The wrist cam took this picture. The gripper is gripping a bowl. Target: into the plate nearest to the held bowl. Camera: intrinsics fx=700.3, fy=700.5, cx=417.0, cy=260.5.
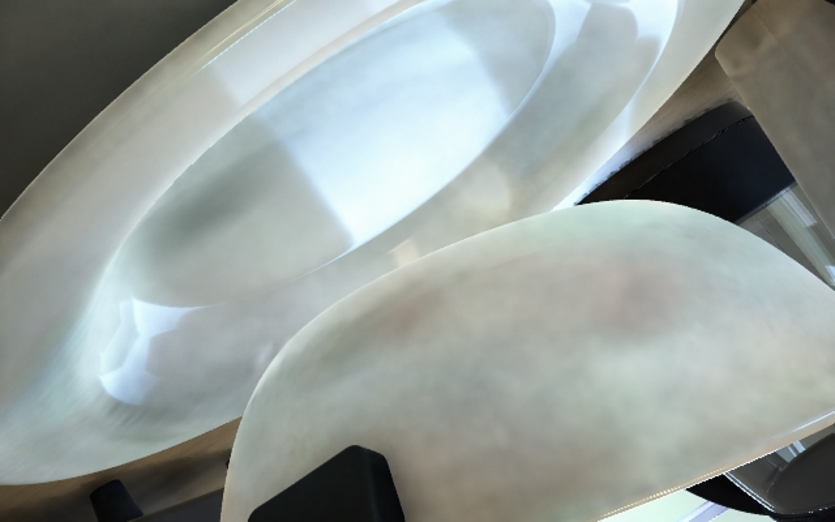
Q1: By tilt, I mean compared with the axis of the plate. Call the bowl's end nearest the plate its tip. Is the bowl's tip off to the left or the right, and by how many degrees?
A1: The right, 12.8°

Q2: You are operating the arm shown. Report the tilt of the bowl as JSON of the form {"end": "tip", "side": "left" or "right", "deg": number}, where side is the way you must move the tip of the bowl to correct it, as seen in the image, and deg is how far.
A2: {"end": "tip", "side": "left", "deg": 12.8}

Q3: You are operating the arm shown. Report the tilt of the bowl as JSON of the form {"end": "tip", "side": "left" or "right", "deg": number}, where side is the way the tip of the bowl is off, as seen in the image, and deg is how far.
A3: {"end": "tip", "side": "right", "deg": 12.8}

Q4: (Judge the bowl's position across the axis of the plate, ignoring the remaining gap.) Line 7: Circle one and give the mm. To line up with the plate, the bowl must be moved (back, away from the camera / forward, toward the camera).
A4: Forward, toward the camera, 16.8 mm
